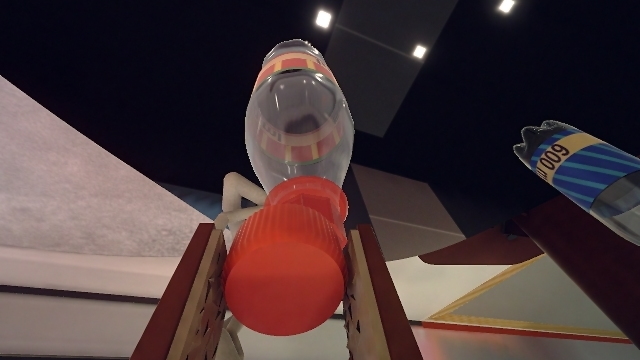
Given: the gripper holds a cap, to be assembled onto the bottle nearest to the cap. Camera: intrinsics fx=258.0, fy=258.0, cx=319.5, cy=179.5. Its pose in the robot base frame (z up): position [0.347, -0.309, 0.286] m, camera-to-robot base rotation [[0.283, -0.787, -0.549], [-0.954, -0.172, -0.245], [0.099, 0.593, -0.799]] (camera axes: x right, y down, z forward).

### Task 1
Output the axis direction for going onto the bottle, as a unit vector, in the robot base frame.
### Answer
[0.00, 0.00, -1.00]
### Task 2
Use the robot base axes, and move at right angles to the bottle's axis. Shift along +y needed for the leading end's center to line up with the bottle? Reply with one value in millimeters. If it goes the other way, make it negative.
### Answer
-8.4
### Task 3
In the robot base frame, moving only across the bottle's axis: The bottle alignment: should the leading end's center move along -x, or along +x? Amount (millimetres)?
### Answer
4.7 mm -x
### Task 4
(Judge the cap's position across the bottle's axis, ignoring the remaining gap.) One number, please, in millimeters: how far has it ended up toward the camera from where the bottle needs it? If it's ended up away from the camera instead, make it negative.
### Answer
+6.7 mm
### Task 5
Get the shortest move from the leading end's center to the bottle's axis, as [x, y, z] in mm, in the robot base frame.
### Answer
[-4.7, -8.4, 0.0]
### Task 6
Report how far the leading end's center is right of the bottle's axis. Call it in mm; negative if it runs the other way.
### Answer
-6.9
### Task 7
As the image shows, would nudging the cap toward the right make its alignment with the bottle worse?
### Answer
No
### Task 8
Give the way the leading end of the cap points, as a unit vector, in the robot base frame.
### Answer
[-0.28, -0.07, -0.96]
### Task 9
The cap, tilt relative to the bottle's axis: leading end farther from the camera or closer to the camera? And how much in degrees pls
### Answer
17° farther
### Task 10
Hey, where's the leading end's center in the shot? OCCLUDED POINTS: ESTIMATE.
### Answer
[286, 251]
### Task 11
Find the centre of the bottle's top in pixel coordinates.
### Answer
[309, 246]
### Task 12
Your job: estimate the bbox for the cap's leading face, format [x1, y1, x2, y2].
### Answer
[232, 203, 338, 293]
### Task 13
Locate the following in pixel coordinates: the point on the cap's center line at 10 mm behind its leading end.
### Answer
[286, 274]
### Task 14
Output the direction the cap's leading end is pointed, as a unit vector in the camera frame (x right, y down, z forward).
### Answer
[-0.11, -0.33, 0.94]
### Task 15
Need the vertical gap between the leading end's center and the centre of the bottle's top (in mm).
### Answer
6.6
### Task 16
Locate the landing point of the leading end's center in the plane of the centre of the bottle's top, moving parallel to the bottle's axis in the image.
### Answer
[286, 233]
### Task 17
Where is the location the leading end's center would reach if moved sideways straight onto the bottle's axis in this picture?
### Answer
[310, 263]
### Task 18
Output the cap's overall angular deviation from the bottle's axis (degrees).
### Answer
17
